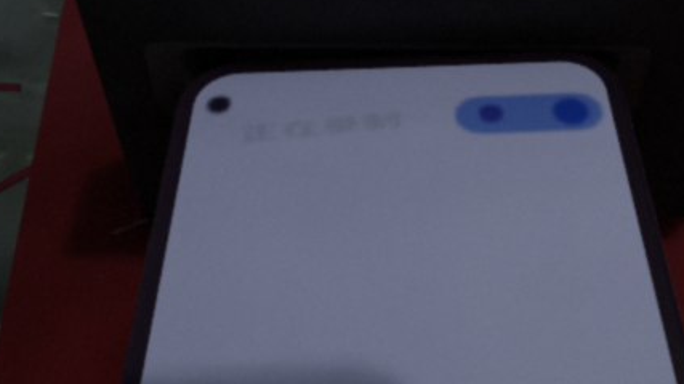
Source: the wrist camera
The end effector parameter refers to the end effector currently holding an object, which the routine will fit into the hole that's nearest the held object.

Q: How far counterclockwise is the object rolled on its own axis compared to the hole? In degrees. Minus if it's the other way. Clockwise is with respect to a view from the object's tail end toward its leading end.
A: 3.5
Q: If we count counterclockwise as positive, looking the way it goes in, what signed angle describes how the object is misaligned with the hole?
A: 3.5°
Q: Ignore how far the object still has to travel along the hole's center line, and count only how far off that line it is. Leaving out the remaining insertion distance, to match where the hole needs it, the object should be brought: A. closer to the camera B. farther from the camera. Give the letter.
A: B
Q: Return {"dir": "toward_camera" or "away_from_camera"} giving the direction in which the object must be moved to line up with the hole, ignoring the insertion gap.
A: {"dir": "away_from_camera"}
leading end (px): (401, 79)
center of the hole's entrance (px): (402, 83)
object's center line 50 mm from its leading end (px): (407, 328)
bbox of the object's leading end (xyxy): [211, 46, 587, 111]
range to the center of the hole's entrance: 16.5 cm
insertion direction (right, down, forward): [-0.05, -0.73, 0.68]
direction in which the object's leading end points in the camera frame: [-0.05, -0.74, 0.68]
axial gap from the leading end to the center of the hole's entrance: 1.4 mm
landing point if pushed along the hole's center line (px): (401, 74)
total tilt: 0.6 deg
